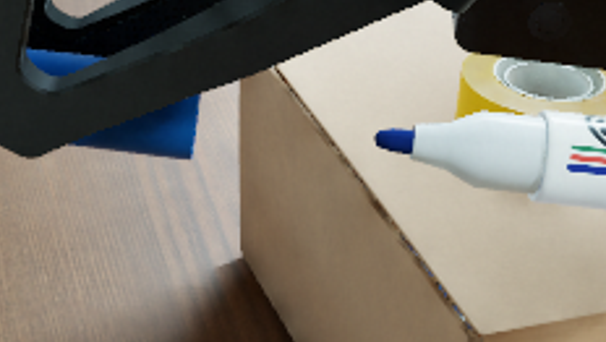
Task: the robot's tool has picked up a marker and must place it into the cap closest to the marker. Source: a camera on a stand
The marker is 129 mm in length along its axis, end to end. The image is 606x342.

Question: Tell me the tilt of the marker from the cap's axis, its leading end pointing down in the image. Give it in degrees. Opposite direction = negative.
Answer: 1
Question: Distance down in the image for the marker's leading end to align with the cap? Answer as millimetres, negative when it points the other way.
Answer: -0.2
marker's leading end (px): [373, 137]
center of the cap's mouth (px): [197, 115]
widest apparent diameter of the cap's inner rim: 81 px
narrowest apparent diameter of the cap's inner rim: 2 px
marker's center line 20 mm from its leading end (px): [492, 151]
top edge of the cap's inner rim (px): [202, 74]
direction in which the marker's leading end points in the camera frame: [-0.99, -0.11, -0.06]
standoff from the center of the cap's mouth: 29.4 mm
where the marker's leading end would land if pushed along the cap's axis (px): [196, 116]
